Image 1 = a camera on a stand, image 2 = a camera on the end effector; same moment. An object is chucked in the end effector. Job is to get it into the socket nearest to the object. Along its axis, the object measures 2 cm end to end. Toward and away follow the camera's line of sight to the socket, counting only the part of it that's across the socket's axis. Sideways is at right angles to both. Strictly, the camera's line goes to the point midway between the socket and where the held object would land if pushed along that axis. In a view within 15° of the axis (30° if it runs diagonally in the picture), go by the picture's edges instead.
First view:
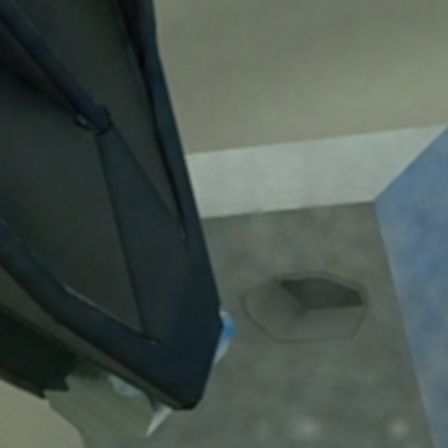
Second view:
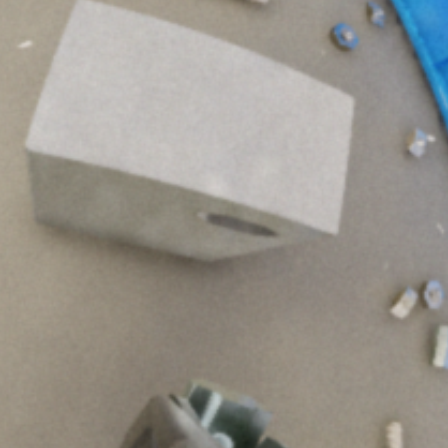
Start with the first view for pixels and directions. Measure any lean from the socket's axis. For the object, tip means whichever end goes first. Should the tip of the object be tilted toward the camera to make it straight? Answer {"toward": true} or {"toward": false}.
{"toward": false}

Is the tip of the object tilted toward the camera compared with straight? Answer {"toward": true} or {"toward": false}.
{"toward": true}

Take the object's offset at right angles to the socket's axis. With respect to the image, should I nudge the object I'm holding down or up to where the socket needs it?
down

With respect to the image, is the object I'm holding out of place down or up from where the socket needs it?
up

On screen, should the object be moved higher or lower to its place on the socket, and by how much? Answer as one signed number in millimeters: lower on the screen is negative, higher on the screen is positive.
-10.8 mm

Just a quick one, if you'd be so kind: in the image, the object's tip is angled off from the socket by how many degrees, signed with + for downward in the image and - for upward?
-1.8°
